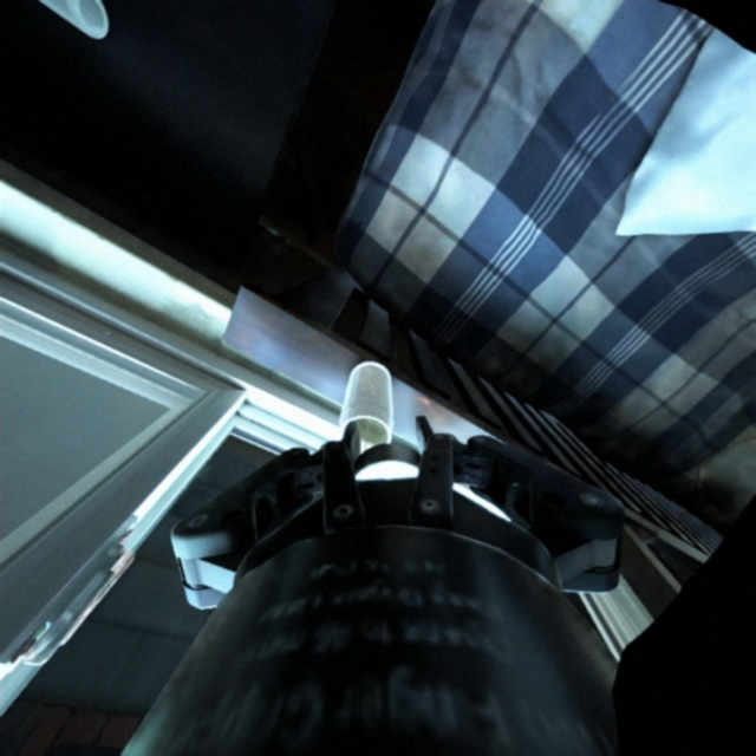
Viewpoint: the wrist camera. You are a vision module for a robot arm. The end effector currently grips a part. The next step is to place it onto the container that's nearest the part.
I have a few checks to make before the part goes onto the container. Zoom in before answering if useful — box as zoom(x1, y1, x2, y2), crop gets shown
zoom(270, 340, 460, 530)
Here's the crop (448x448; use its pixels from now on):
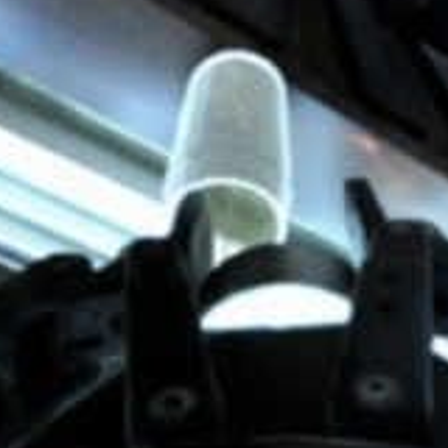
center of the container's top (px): x=224, y=226
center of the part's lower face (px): x=283, y=308
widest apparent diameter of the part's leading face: 175 px
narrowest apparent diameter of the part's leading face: 126 px
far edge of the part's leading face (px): x=279, y=367
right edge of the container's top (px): x=287, y=228
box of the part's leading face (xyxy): [196, 241, 370, 367]
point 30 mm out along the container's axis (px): x=218, y=305
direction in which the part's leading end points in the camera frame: [0.01, -0.44, 0.90]
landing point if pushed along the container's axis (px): x=279, y=215
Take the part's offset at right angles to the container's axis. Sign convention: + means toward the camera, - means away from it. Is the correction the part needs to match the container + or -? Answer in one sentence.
The correction is -.
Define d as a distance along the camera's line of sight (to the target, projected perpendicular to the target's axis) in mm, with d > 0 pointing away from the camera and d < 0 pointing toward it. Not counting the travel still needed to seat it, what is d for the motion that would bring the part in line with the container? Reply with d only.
5.2
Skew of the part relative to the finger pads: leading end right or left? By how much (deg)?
Hard to tell from this view: probably between 9° left and 27° right. I'd look again from closer, or from another side.
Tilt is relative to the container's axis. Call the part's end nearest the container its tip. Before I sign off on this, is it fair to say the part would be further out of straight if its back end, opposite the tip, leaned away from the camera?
No
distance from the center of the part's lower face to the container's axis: 17.5 mm
